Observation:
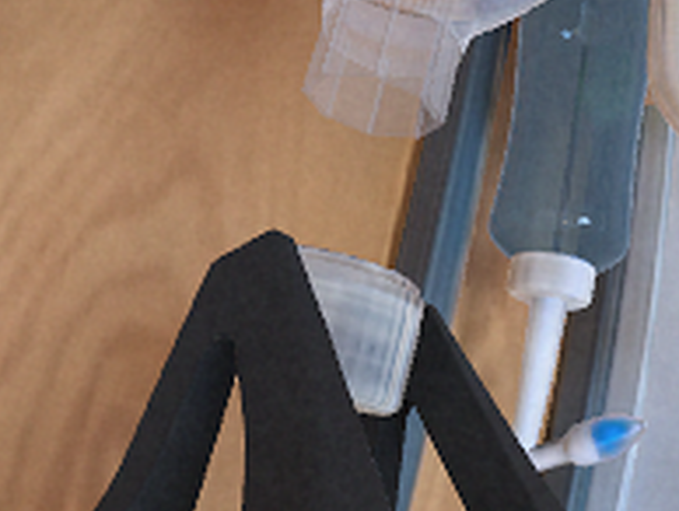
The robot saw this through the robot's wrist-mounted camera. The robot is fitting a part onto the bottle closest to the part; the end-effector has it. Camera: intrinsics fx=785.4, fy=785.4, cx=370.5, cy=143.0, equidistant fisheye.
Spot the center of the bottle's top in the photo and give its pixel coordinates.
(372, 107)
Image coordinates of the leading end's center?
(331, 271)
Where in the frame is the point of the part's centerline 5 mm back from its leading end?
(324, 302)
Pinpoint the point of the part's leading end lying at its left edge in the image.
(244, 249)
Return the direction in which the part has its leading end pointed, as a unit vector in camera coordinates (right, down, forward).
[0.22, -0.90, 0.38]
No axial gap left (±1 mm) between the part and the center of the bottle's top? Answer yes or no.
no
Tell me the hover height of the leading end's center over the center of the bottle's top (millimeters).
28.5
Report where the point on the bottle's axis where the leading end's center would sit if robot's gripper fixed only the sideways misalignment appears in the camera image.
(328, 272)
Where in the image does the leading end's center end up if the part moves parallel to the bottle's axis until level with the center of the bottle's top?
(375, 103)
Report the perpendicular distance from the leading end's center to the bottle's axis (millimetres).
1.6
